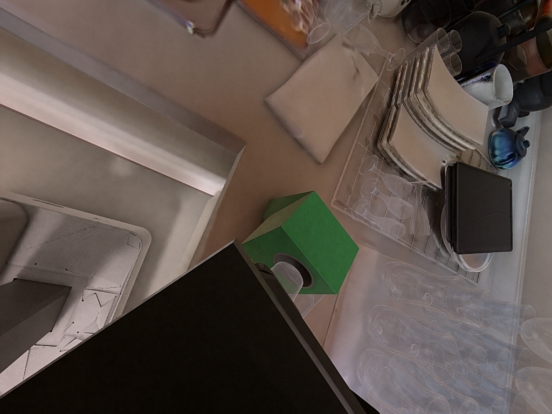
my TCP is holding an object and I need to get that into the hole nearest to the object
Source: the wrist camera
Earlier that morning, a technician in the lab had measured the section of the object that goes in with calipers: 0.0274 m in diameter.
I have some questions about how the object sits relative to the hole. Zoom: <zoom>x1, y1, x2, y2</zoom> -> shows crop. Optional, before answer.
<zoom>250, 220, 350, 320</zoom>
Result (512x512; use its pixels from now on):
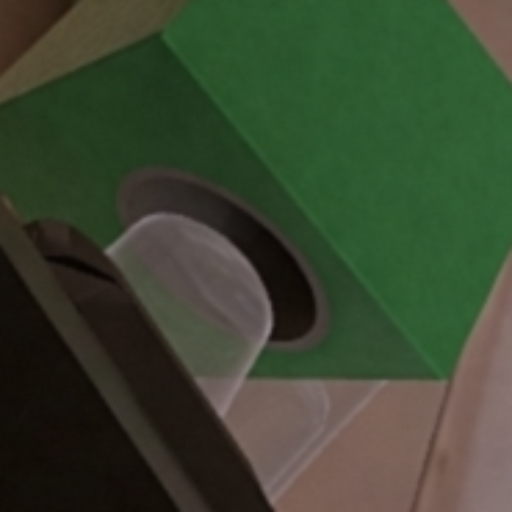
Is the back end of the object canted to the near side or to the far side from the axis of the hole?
near side
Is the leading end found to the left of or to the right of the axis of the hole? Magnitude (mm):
left, 0.4 mm
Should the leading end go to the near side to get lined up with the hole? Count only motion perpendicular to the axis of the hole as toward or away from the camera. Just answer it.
yes
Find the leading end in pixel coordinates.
(200, 280)
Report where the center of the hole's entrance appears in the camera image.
(217, 260)
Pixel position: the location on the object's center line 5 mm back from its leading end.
(181, 303)
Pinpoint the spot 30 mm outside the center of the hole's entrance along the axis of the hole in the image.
(92, 434)
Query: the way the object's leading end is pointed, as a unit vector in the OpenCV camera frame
[0.56, -0.40, 0.72]
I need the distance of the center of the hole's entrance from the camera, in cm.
15.8 cm
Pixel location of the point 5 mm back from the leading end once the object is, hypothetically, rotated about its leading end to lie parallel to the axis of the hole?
(181, 306)
